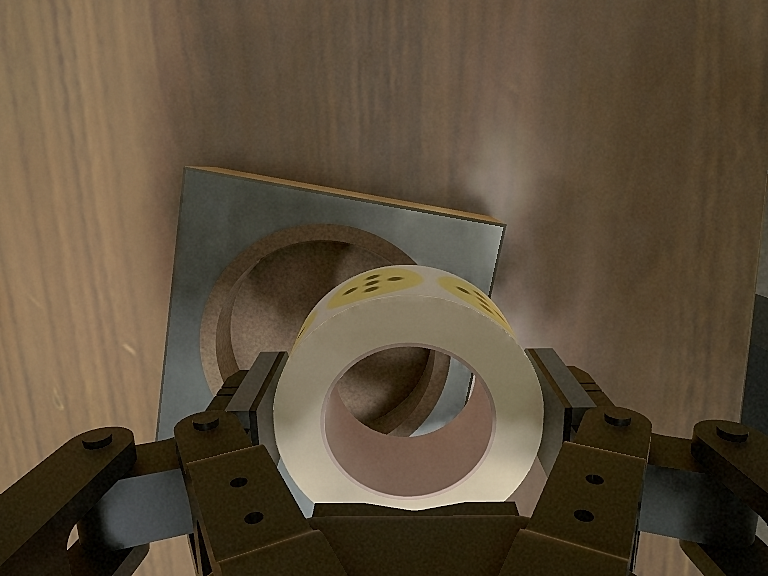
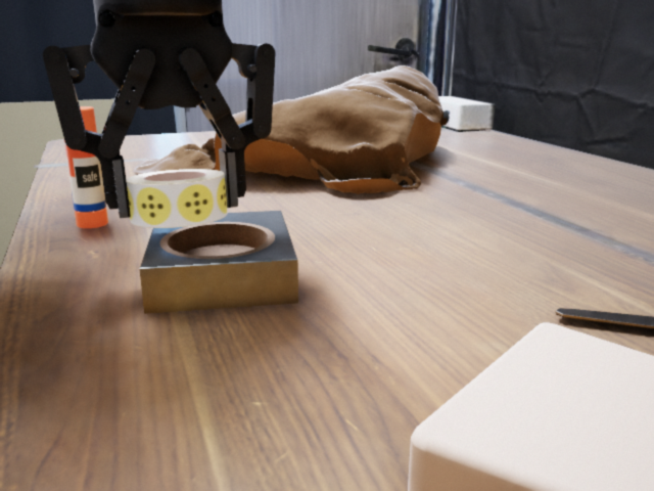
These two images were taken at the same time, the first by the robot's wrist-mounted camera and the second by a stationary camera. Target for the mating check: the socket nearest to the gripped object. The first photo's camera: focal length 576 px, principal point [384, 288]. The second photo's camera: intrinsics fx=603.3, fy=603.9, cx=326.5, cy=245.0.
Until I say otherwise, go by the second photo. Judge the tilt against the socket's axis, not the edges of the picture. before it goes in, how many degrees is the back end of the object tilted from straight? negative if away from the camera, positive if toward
-5°
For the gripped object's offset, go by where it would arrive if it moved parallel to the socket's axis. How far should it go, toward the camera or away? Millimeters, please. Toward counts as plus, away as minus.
-1.5 mm
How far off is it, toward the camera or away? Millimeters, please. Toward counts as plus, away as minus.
+1.5 mm
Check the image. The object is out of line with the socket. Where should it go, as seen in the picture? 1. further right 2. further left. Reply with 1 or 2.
1
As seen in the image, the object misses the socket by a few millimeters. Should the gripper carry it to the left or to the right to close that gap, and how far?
To the right, 24.5 mm
